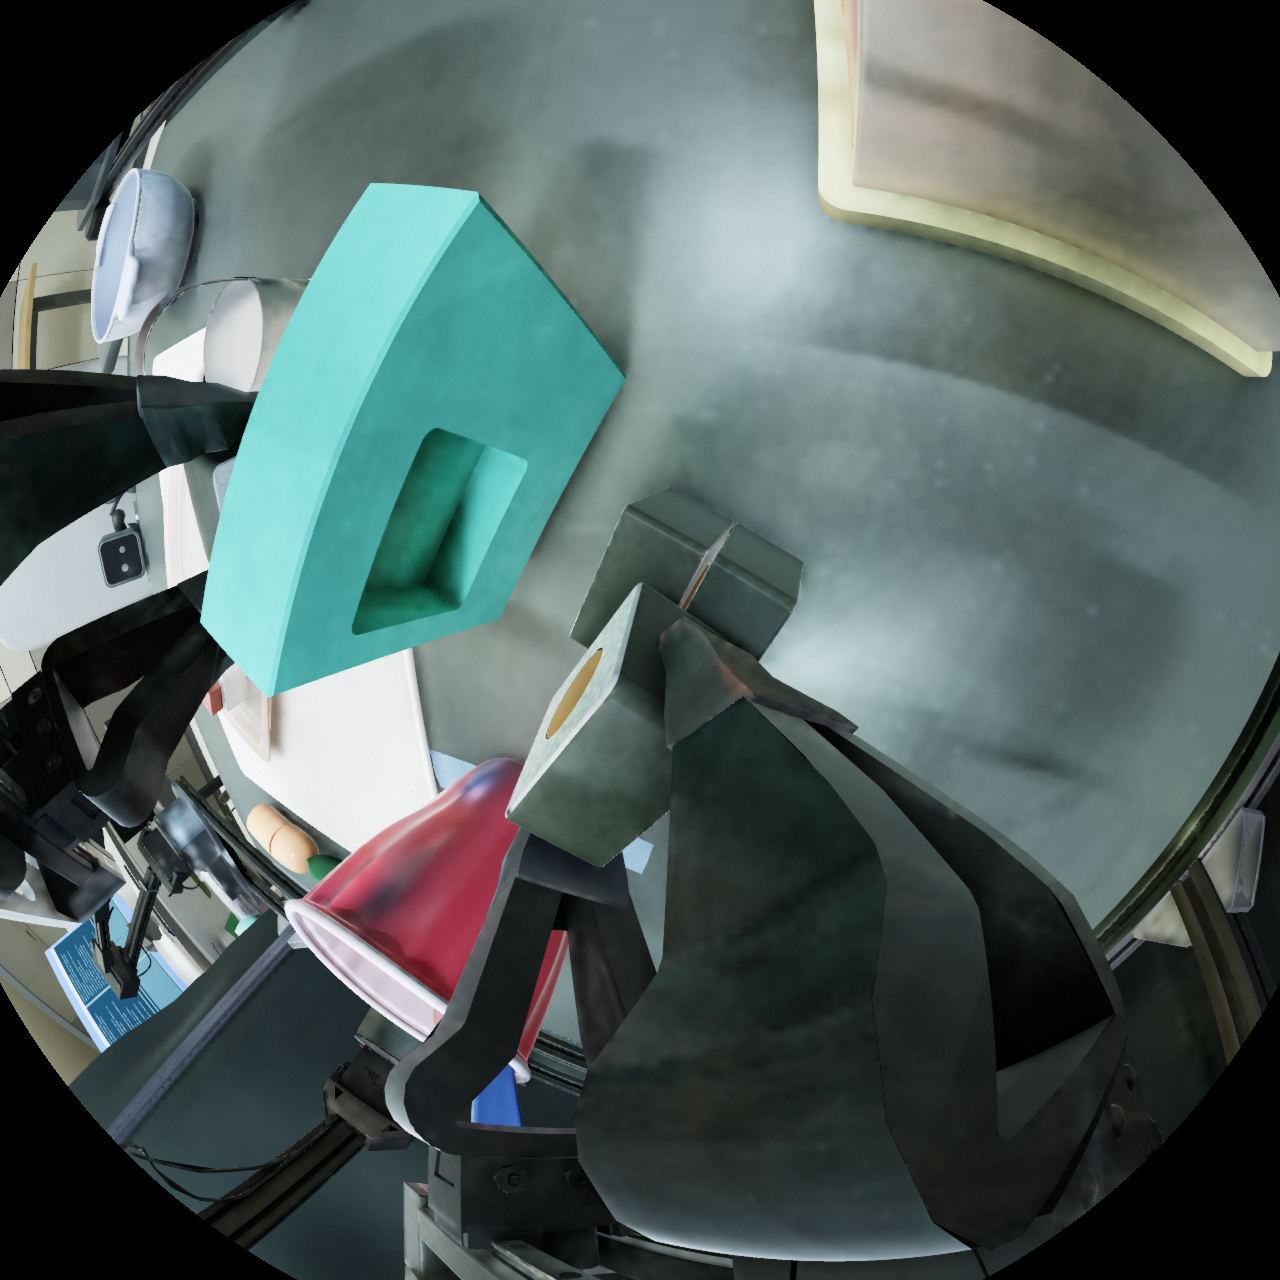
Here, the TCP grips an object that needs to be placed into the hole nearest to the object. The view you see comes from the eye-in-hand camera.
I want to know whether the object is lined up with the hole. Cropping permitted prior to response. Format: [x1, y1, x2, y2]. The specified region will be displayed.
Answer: [220, 300, 750, 830]
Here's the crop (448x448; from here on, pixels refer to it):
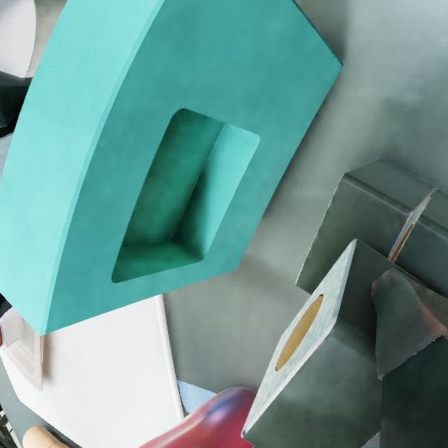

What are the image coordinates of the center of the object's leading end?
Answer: (296, 329)

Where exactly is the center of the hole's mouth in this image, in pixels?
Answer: (191, 199)

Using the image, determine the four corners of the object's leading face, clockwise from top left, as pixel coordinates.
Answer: (356, 232), (324, 317), (232, 436), (280, 337)

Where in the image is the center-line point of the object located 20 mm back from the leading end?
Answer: (373, 378)

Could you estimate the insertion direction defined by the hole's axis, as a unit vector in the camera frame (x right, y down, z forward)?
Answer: [-0.85, -0.52, 0.08]

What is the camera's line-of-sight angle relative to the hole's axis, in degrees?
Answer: 60°

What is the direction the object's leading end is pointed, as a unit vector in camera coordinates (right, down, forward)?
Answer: [-0.82, -0.55, -0.16]

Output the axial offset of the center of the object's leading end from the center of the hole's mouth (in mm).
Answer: 38 mm

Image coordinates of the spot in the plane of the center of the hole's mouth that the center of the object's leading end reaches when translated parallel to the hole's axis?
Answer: (163, 241)

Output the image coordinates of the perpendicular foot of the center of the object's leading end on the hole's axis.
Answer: (326, 282)

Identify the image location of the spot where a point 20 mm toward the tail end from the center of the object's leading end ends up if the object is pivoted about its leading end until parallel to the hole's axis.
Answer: (377, 380)

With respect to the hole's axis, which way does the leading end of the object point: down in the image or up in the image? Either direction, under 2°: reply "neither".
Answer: neither

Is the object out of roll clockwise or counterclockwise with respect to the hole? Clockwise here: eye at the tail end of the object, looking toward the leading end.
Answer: counterclockwise

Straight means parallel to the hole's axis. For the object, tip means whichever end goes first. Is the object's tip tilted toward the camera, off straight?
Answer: Yes.

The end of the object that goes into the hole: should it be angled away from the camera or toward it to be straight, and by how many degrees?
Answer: Away from the camera, 14°

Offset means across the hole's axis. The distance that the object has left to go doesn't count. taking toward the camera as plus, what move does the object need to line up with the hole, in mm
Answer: -1 mm

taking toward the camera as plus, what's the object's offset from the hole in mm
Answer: +1 mm
